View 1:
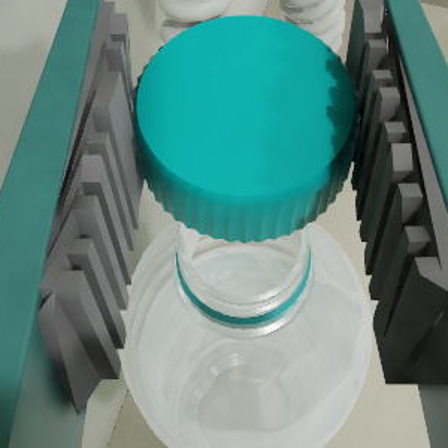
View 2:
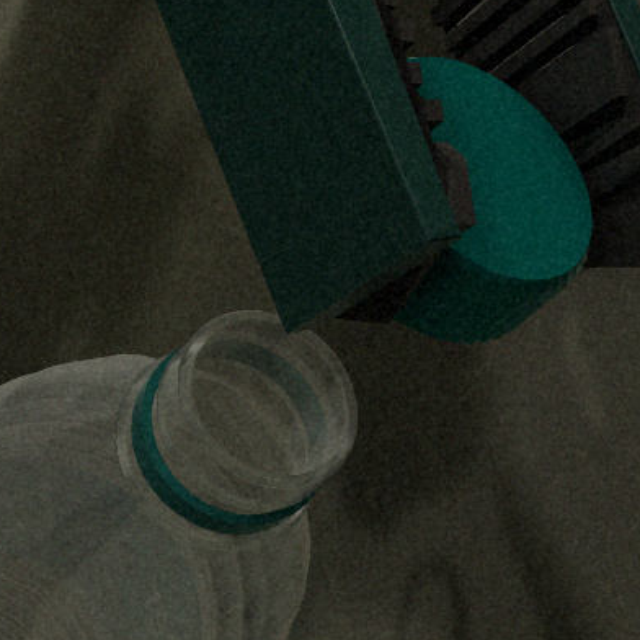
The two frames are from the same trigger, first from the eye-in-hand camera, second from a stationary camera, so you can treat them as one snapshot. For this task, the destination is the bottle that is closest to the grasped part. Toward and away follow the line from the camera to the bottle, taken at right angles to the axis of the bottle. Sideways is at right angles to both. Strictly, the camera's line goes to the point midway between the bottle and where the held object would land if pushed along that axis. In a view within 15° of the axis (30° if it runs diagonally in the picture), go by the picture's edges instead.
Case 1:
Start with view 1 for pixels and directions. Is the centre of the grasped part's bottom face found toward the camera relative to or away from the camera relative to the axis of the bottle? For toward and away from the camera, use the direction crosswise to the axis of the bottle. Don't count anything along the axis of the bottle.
Toward
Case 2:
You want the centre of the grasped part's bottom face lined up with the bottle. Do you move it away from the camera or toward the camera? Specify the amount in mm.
Away, 2 mm
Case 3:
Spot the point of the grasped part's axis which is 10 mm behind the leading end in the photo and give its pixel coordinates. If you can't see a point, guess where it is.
(245, 104)
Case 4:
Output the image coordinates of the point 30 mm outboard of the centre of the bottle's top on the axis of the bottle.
(241, 168)
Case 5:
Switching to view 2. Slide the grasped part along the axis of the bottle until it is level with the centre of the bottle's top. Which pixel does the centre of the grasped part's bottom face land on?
(267, 383)
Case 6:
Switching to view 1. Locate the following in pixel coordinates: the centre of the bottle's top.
(242, 235)
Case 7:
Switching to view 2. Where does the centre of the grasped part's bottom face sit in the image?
(428, 221)
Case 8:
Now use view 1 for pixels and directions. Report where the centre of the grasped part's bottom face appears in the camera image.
(245, 141)
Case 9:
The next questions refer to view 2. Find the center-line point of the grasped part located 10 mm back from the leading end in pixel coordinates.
(477, 173)
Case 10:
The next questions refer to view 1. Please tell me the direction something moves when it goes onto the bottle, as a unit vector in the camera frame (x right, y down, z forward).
[0.02, 0.57, 0.82]
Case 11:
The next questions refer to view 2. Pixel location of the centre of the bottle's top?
(275, 393)
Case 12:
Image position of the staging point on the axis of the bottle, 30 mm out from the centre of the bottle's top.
(383, 287)
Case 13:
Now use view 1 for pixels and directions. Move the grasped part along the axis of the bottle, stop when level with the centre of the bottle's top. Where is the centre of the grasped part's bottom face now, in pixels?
(245, 243)
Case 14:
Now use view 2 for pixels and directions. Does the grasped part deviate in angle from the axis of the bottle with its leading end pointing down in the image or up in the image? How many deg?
0°
